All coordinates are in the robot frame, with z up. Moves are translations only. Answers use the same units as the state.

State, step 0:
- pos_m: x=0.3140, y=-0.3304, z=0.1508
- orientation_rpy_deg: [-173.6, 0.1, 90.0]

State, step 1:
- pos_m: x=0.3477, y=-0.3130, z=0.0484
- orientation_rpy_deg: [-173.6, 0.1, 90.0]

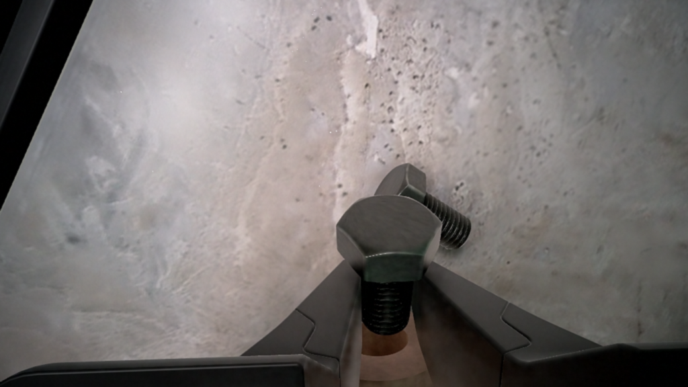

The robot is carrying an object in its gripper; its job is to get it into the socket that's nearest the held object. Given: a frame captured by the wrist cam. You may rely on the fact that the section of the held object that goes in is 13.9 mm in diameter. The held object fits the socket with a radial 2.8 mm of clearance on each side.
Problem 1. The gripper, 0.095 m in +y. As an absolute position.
x=0.3477, y=-0.2180, z=0.0484
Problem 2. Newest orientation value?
[-173.6, 0.1, 90.0]
